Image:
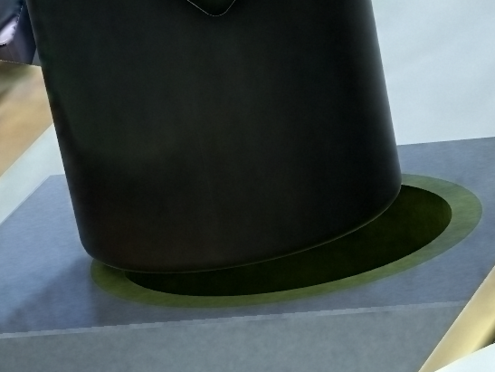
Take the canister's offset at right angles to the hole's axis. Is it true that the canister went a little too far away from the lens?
Yes

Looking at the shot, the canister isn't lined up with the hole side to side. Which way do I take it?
Right

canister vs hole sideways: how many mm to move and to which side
7.6 mm, right
